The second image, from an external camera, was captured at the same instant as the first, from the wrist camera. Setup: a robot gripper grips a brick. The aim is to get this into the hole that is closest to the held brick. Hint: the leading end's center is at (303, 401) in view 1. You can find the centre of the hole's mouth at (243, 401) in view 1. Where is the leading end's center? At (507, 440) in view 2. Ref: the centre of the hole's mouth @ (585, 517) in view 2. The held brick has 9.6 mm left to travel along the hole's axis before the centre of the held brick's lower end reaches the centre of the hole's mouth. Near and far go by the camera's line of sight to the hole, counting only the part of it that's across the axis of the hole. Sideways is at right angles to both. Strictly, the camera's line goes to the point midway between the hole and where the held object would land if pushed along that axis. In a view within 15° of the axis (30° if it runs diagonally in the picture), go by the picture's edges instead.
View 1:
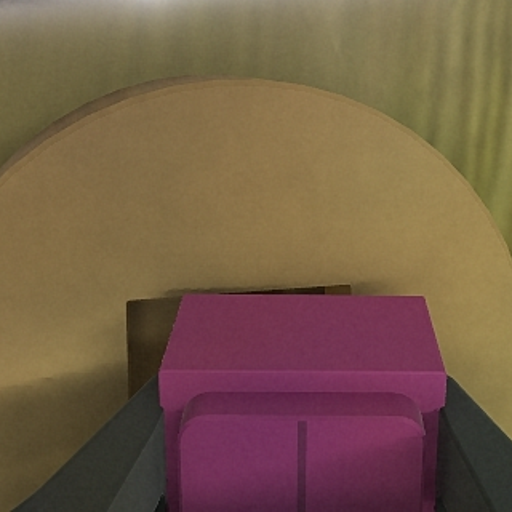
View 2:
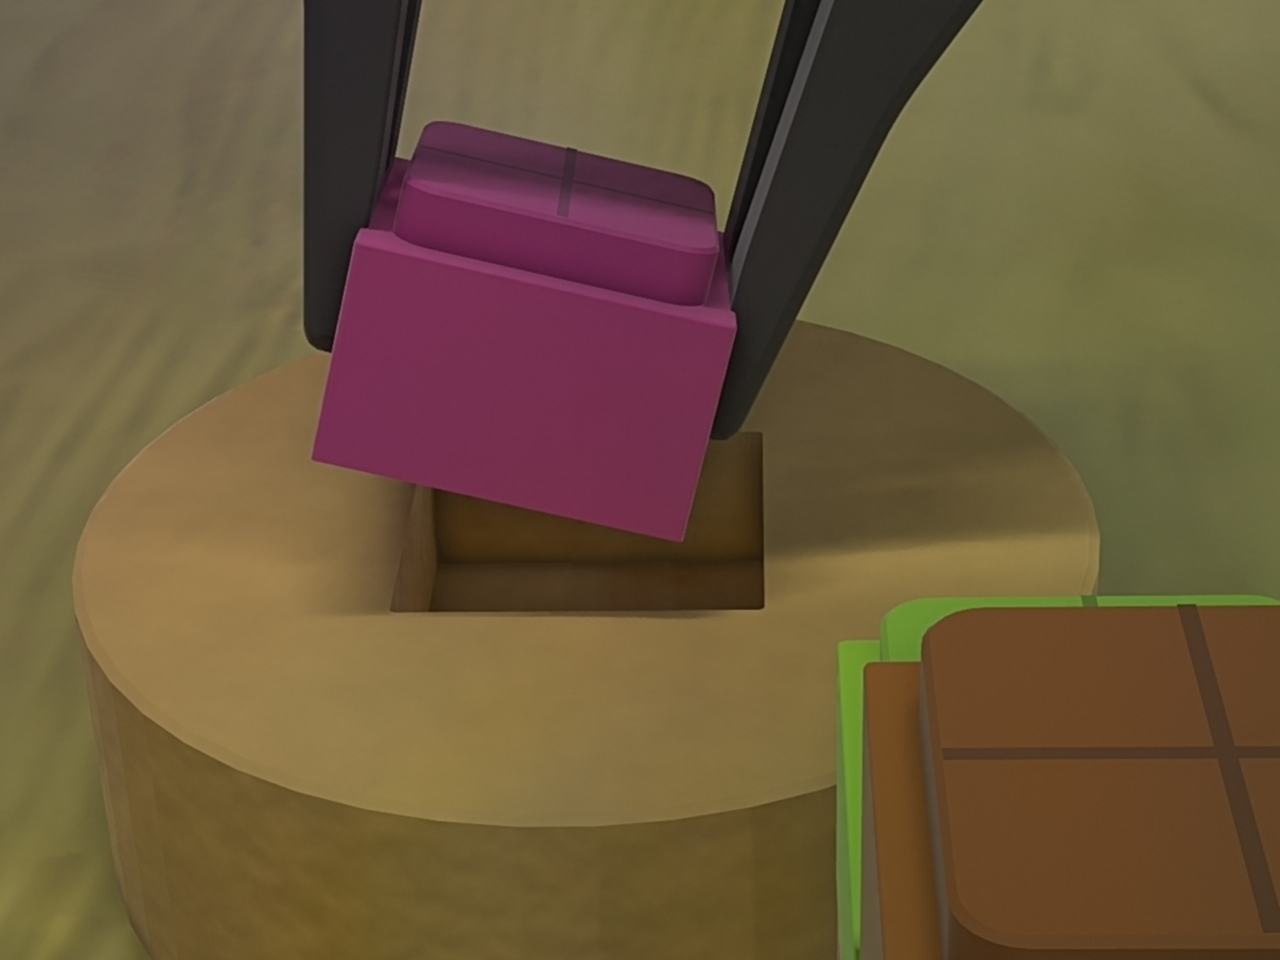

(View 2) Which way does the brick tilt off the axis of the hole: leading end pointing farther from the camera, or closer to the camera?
closer

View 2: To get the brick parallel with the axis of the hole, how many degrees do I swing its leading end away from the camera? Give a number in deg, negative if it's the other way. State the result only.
9

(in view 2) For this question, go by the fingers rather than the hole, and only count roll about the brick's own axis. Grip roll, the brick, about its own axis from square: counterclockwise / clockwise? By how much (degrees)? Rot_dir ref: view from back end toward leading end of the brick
0 deg

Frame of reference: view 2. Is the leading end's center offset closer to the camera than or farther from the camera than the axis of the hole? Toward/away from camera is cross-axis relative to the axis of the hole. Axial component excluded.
closer

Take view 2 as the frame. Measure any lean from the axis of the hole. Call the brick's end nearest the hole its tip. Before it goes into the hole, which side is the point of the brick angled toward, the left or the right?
It's angled toward the left.

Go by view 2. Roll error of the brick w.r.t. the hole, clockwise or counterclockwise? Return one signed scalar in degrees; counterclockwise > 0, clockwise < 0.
1

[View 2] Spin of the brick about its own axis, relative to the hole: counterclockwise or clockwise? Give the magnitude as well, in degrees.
1 deg counterclockwise

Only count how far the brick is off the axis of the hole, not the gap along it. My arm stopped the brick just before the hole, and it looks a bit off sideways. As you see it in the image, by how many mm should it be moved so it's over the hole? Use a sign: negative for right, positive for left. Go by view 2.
-6.7 mm

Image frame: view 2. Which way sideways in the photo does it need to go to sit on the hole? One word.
right
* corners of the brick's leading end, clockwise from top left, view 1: (182, 293), (425, 296), (414, 500), (189, 499)
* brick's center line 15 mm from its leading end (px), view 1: (302, 470)
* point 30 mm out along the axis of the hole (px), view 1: (292, 502)
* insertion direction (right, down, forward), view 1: [-0.27, -0.12, 0.95]
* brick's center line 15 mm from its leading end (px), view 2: (543, 282)
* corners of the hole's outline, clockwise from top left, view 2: (427, 435), (762, 431), (764, 609), (388, 612)
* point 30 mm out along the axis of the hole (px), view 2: (572, 215)
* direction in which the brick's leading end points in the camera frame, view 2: [-0.23, 0.92, 0.32]
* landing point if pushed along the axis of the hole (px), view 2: (513, 534)
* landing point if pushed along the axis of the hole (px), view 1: (286, 376)
